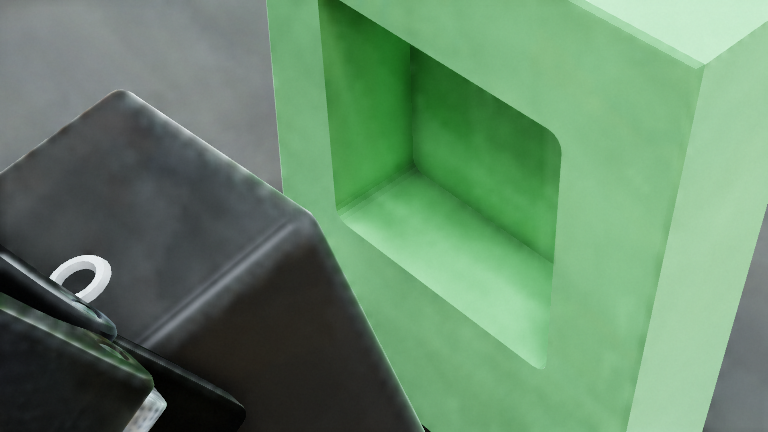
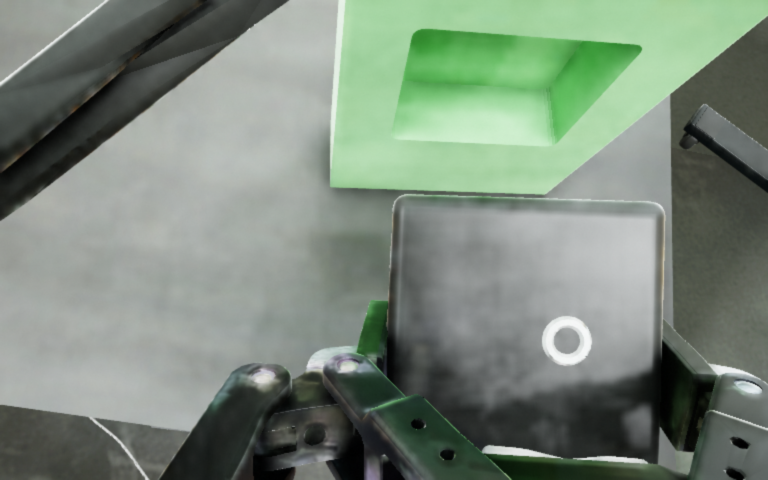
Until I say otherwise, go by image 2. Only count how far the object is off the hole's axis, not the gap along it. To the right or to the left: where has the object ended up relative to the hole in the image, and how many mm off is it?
To the right, 1.1 mm

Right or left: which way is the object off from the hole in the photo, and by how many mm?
Right, 1.1 mm

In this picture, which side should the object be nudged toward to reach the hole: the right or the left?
It should be nudged toward the left.

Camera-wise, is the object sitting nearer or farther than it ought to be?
nearer

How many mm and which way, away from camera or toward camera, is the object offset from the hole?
6.1 mm toward the camera.

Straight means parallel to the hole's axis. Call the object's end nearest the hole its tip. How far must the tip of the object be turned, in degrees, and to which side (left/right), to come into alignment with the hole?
6 degrees, left

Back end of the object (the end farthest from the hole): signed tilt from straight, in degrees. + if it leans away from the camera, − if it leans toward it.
11°

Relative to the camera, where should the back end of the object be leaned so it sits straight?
Toward the camera
